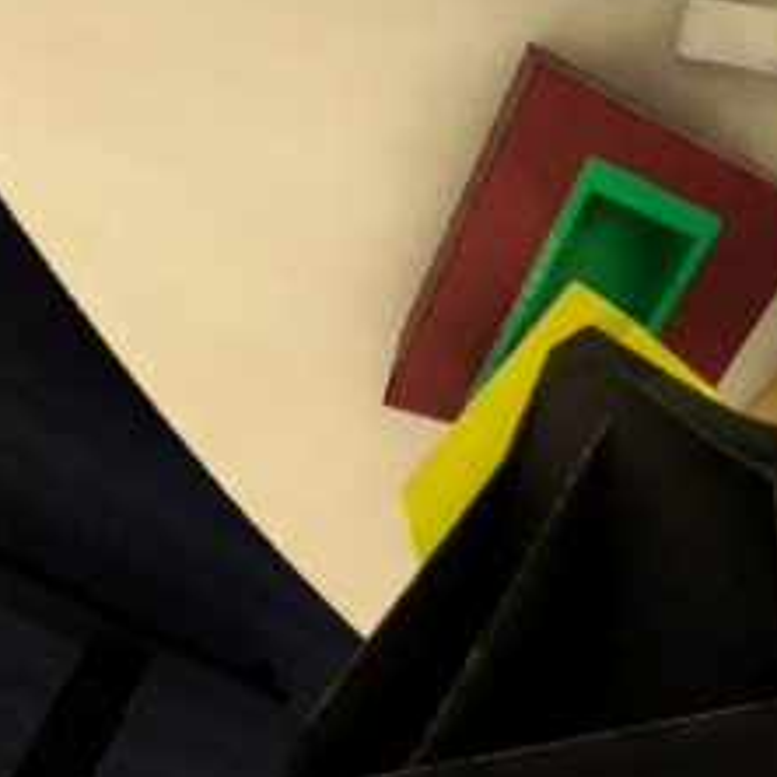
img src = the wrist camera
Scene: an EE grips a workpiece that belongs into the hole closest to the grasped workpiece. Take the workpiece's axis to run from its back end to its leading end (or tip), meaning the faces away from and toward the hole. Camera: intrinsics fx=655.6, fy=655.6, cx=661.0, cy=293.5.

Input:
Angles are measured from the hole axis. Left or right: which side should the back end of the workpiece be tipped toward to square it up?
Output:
Left
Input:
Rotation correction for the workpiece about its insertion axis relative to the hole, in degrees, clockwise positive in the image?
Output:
-19.5
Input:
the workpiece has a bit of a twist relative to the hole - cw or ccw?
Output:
cw
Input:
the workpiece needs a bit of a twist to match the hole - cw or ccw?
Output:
ccw
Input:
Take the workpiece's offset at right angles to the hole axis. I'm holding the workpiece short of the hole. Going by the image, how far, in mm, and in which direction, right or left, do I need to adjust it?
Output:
17 mm, right
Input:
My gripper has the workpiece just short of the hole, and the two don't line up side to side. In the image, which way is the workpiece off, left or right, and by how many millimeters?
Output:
Left, 17 mm
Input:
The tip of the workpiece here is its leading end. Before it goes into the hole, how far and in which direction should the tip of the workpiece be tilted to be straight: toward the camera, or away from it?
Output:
7.3° toward the camera
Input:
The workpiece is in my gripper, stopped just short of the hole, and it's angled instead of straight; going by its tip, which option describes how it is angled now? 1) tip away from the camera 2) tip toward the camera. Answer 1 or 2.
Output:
1
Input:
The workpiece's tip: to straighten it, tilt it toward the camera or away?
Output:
Toward, by 7.3°.
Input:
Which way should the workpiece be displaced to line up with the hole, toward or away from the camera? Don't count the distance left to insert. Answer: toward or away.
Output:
toward
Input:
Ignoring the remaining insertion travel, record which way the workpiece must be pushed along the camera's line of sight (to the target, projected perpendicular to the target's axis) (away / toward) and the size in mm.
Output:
Toward, 9 mm
